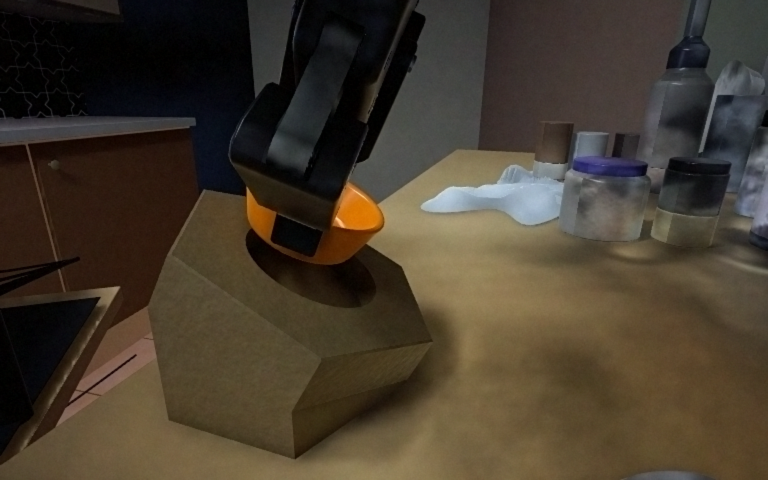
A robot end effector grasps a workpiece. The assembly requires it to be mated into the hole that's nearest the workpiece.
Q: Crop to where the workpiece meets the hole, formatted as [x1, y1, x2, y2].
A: [170, 110, 440, 380]
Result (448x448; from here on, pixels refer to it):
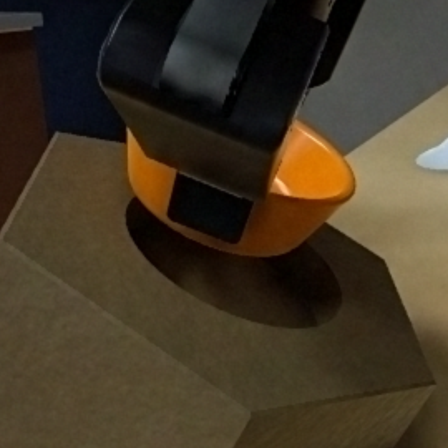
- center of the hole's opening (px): [239, 251]
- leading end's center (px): [217, 204]
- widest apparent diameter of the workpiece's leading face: 183 px
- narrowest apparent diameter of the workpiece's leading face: 81 px
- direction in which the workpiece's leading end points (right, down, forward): [-0.44, 0.81, 0.38]
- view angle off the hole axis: 64°
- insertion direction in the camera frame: [-0.47, 0.82, 0.33]
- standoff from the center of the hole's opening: 0.0032 m
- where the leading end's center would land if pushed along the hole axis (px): [213, 212]
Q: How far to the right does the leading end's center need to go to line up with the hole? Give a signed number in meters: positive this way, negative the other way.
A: +0.0131
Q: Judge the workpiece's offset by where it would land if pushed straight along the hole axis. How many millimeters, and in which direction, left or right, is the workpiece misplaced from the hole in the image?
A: 13.1 mm, left
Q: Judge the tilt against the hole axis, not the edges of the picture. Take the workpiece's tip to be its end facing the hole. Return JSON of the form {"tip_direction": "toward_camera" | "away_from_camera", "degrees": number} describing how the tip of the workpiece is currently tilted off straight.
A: {"tip_direction": "away_from_camera", "degrees": 3}
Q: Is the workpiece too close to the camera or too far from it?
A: Too far
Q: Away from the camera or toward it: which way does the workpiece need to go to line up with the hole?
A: toward
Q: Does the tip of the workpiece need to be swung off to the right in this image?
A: No.
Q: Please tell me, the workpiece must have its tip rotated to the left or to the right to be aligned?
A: To the left.
